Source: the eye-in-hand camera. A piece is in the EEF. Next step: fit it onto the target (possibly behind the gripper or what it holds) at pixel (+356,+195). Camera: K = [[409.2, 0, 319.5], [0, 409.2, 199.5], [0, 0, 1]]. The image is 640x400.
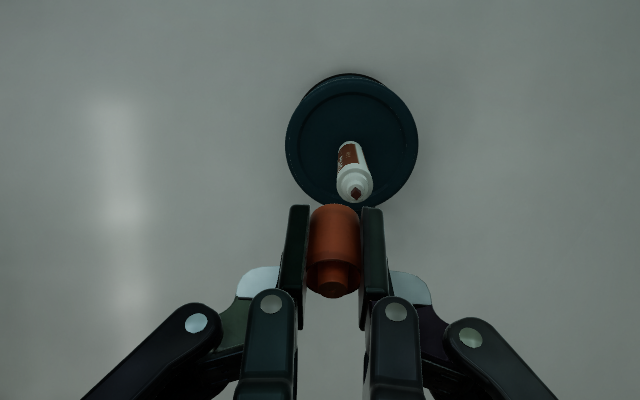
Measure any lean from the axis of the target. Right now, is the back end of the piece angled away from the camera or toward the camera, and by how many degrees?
Away from the camera, 26 degrees
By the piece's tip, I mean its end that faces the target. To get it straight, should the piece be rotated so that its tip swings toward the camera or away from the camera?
Away from the camera
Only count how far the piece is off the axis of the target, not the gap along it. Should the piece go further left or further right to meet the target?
right
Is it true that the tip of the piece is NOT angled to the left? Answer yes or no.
yes
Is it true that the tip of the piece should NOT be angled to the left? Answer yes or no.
no
